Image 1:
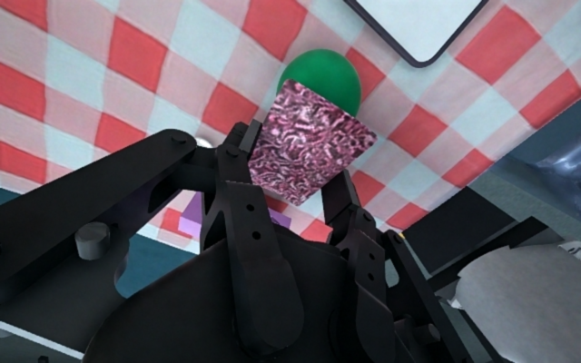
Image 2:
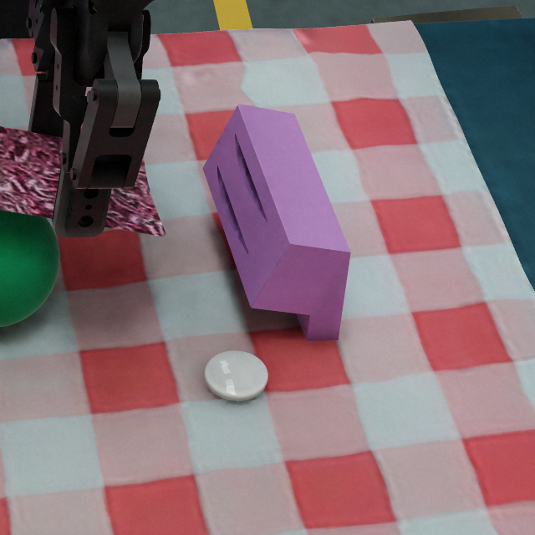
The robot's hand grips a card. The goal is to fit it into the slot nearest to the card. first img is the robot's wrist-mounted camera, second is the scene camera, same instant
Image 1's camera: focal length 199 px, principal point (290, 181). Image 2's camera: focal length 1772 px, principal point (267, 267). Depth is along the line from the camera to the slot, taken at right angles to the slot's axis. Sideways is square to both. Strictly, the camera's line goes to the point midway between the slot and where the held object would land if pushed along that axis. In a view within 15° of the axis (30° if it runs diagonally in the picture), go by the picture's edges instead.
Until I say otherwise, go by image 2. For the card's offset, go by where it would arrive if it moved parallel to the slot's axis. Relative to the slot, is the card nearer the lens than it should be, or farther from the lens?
Nearer

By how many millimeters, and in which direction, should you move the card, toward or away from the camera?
2.9 mm away from the camera

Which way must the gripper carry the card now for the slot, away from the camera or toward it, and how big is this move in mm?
Away from the camera, 2.9 mm.

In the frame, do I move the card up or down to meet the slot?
down

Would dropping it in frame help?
Yes

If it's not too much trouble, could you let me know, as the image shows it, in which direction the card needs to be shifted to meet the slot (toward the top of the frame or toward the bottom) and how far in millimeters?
Toward the bottom of the frame, 2.5 mm
